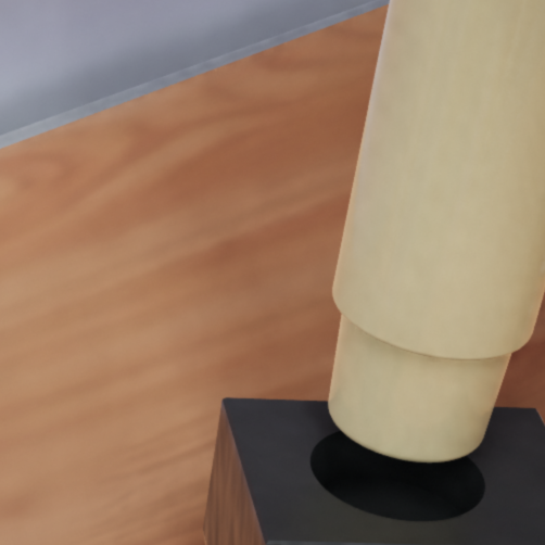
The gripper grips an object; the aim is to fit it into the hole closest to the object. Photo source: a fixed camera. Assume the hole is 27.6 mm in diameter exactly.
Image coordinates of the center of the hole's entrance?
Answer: (397, 472)
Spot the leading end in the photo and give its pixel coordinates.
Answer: (404, 423)
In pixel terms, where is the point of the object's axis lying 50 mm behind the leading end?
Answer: (473, 138)
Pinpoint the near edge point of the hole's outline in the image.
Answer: (388, 517)
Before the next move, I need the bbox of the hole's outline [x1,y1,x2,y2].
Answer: [310, 426, 485, 521]
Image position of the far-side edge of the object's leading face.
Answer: (411, 386)
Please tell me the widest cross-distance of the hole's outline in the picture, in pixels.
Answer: 177 px
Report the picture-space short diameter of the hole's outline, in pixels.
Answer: 89 px
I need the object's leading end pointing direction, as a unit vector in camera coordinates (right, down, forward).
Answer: [-0.11, 0.86, 0.50]
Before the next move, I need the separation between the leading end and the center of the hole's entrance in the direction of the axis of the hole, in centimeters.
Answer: 0.43 cm
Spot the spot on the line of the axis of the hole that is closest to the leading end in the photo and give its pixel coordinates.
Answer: (401, 449)
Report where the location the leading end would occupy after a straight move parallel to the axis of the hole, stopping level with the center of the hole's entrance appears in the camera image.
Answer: (399, 445)
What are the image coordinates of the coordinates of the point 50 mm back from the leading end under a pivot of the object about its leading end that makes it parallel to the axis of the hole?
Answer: (461, 136)
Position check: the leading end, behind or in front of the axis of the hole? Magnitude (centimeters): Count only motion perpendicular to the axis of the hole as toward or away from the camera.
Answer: behind, 0.82 cm
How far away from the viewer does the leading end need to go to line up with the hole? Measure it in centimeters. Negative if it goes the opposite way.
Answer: -0.82
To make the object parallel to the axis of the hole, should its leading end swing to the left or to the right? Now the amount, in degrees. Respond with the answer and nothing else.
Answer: right, 2°
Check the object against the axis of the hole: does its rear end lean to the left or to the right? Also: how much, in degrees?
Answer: right, 2°
